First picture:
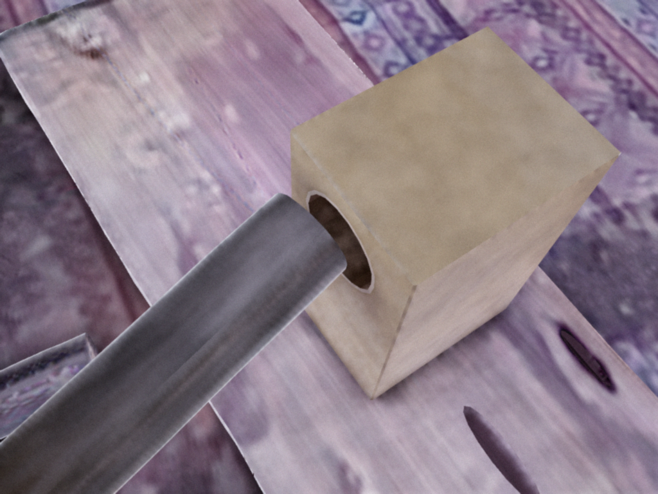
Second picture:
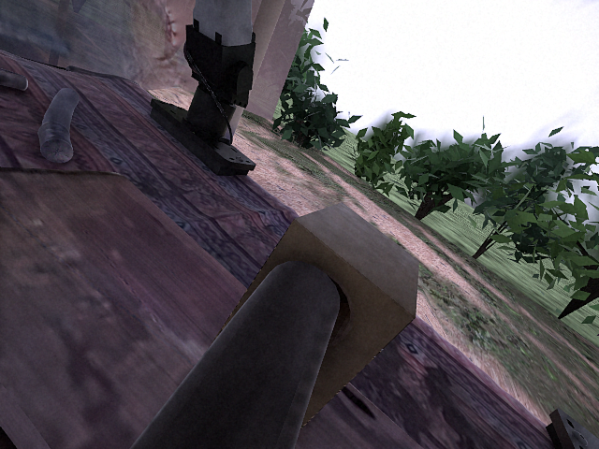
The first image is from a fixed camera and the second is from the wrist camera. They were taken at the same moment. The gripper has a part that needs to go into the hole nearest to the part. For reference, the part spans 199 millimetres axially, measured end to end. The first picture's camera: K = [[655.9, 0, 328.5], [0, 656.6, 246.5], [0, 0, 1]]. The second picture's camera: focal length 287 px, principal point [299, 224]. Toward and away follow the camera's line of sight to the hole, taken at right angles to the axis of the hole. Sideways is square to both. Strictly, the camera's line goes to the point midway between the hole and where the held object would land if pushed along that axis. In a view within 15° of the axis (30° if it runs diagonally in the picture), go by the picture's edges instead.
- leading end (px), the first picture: [310, 231]
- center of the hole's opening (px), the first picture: [339, 242]
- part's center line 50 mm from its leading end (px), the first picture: [139, 392]
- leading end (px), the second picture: [301, 295]
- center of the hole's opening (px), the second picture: [310, 306]
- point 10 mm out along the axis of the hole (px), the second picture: [298, 321]
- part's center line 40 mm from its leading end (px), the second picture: [229, 430]
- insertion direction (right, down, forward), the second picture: [0.39, -0.16, 0.90]
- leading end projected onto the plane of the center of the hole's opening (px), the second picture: [307, 289]
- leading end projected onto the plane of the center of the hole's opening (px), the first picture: [329, 220]
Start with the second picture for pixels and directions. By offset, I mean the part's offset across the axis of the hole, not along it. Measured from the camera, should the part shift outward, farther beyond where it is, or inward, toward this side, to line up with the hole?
Outward
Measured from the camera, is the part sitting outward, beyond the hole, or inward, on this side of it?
Inward
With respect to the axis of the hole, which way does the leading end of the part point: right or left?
left
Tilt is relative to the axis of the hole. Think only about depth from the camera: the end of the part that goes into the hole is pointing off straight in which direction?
Toward the camera
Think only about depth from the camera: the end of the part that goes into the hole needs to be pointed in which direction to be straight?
Away from the camera
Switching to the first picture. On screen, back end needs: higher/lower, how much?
Higher, 13°
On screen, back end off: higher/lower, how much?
Lower, 13°
